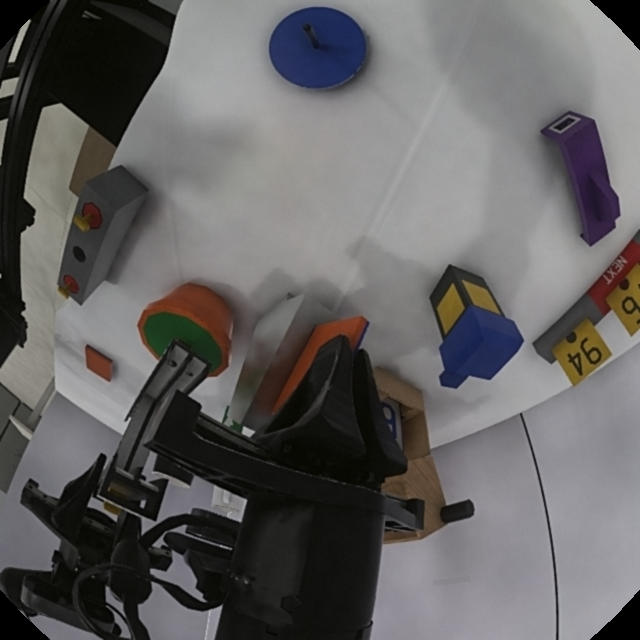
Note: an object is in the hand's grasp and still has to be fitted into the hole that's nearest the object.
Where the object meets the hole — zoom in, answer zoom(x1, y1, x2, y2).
zoom(200, 290, 370, 460)
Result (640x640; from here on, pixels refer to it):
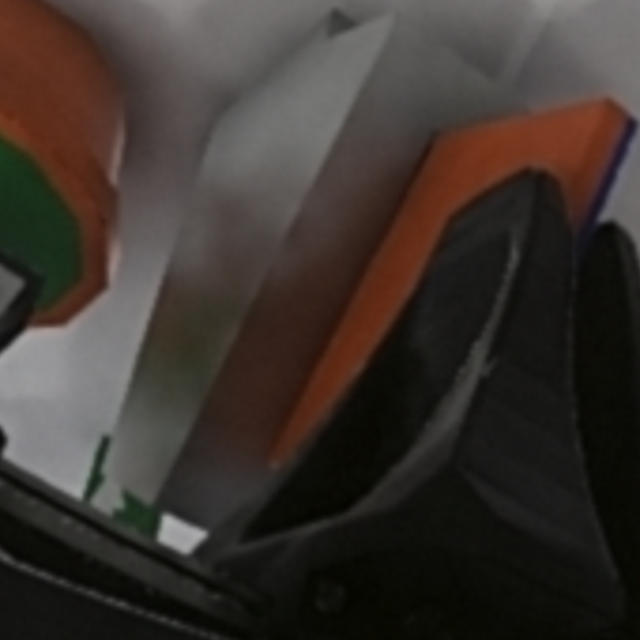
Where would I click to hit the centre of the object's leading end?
(372, 301)
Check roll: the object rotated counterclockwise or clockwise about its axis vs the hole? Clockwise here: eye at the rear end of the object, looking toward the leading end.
Clockwise
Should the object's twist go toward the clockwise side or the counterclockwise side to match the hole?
counterclockwise
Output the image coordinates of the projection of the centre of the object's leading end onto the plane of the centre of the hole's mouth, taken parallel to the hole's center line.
(371, 301)
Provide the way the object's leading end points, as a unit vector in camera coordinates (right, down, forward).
[-0.55, 0.14, 0.83]
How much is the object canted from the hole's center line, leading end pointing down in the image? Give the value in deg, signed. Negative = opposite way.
+0.6
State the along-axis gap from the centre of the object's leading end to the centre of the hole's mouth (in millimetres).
0.3
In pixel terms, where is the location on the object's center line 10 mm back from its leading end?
(399, 302)
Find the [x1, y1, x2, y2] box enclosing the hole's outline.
[266, 141, 462, 501]
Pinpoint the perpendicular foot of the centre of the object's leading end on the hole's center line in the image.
(370, 317)
